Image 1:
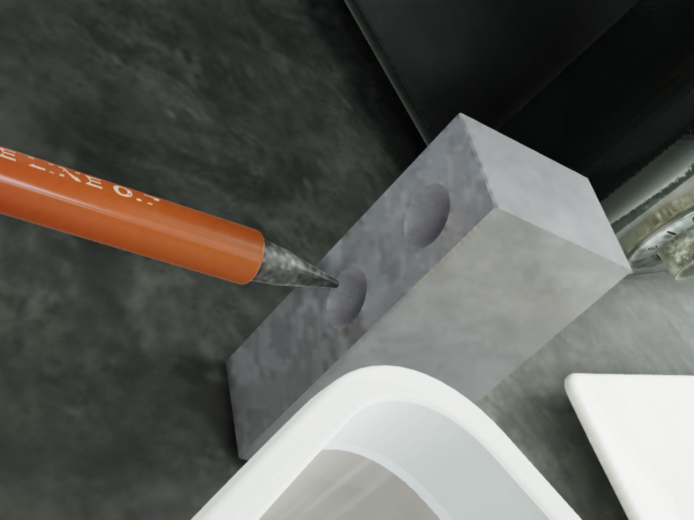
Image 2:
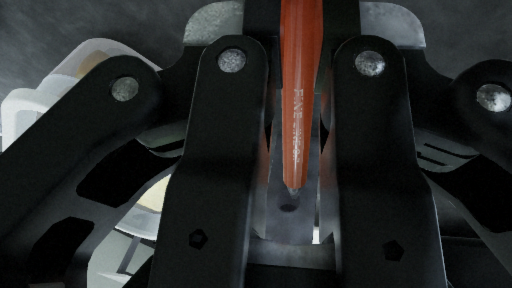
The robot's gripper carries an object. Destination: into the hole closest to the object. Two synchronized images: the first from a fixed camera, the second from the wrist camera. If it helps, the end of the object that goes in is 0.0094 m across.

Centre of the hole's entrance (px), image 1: (346, 297)
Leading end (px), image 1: (338, 285)
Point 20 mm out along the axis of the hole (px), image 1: (271, 269)
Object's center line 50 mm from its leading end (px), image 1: (129, 220)
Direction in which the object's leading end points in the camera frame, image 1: [0.82, 0.27, 0.51]
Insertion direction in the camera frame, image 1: [0.78, 0.31, 0.54]
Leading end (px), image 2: (294, 199)
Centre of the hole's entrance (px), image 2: (287, 200)
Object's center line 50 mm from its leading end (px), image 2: (295, 146)
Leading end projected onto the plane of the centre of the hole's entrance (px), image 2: (294, 200)
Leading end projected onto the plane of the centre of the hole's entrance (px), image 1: (342, 286)
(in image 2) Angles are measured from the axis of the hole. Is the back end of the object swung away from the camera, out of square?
Yes
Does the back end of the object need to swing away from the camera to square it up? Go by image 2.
No
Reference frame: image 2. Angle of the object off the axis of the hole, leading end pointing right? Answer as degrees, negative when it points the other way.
-0.6
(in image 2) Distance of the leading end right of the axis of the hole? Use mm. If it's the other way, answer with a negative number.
+3.7
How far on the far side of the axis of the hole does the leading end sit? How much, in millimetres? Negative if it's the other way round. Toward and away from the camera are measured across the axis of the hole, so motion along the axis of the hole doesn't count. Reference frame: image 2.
0.0
